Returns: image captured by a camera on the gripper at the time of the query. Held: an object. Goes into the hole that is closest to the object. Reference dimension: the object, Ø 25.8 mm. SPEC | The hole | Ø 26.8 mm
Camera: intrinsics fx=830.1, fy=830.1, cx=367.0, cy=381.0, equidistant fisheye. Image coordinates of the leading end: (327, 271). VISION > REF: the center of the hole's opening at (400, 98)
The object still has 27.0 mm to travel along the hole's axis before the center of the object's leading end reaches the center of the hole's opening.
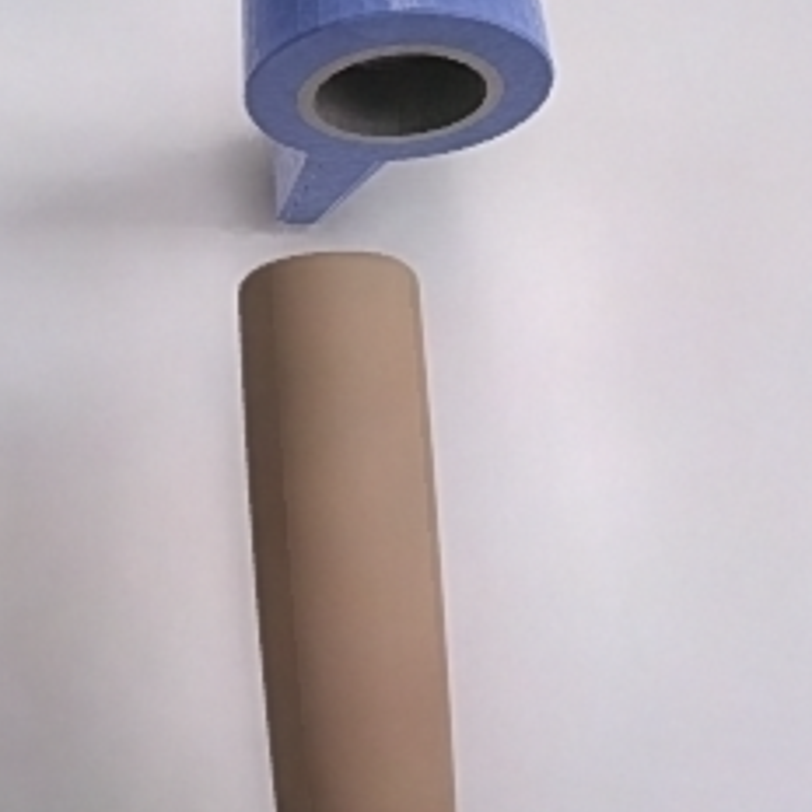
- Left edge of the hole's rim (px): (312, 106)
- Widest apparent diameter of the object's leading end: 176 px
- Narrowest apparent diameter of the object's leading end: 45 px
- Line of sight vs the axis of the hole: 62 degrees
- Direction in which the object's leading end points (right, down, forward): [-0.07, -0.99, 0.12]
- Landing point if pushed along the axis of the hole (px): (316, 104)
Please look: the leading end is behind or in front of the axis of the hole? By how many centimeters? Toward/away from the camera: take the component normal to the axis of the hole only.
In front, 0.05 cm
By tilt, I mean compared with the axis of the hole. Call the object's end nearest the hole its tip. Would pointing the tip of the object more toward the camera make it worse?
Yes
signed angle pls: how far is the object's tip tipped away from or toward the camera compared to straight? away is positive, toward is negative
-2°
